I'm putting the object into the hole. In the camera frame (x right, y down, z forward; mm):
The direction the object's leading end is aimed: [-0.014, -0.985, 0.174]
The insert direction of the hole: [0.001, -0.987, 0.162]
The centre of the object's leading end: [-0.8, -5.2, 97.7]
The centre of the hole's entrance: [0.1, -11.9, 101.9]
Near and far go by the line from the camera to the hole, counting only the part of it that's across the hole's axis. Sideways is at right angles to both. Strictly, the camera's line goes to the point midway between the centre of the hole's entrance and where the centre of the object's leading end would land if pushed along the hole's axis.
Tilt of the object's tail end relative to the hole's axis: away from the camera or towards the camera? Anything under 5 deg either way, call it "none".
none
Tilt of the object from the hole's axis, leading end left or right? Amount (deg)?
Left, 0.9 deg
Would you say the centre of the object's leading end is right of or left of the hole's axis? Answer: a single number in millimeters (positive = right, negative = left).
-0.9
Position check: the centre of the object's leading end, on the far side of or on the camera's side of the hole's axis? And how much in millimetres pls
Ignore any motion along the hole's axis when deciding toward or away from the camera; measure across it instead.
Camera's side, 3.1 mm
